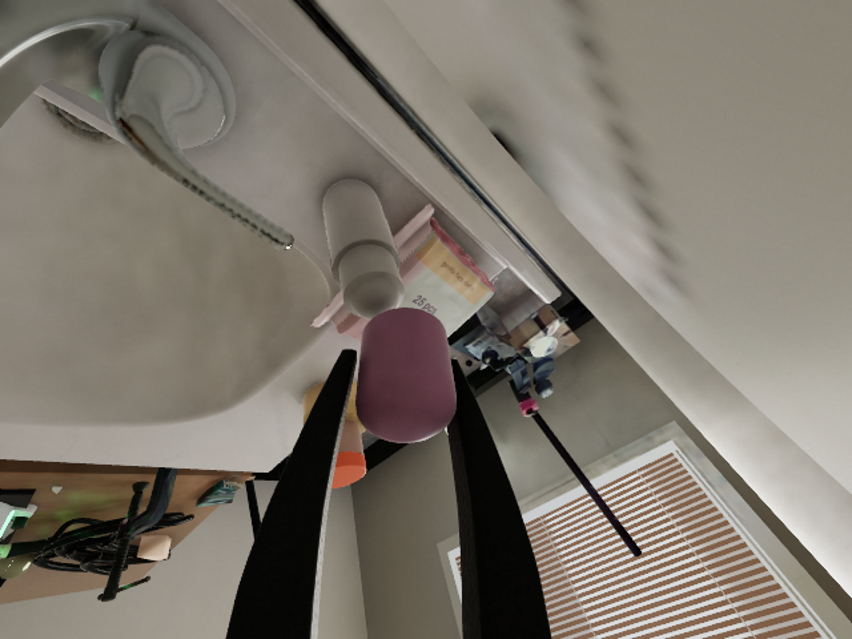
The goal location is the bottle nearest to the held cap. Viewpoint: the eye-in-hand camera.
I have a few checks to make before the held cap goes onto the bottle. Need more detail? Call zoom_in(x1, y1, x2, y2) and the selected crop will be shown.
zoom_in(310, 250, 460, 400)
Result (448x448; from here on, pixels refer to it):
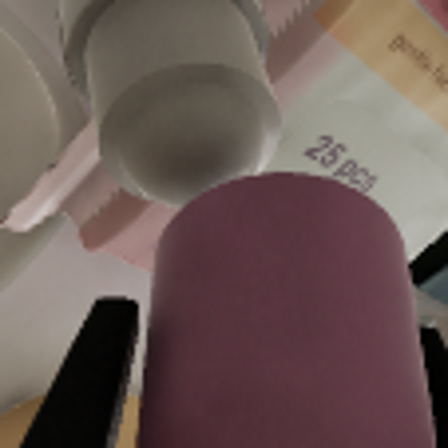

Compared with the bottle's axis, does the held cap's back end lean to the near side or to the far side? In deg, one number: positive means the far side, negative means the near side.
-6

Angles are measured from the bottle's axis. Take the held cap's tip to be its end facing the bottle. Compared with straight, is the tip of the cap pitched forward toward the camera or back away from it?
The tip is pitched back away from the camera.

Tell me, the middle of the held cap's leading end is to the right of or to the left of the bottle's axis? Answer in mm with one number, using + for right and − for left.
7.8

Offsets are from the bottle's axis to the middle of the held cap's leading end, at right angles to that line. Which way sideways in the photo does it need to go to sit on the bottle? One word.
left

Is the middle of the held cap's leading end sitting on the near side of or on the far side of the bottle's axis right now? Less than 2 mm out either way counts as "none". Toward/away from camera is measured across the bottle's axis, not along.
none

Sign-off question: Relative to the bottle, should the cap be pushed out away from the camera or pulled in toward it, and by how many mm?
In toward the camera, 1.4 mm

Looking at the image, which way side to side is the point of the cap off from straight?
Right

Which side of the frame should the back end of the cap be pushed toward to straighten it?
Right
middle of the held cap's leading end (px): [281, 269]
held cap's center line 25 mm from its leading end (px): [285, 410]
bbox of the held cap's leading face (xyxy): [153, 170, 405, 352]
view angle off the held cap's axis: 45°
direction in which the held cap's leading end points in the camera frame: [-0.07, -0.66, 0.75]
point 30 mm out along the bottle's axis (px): [242, 334]
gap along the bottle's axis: 19.8 mm
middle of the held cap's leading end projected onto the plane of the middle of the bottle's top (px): [253, 177]
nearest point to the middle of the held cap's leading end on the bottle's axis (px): [228, 278]
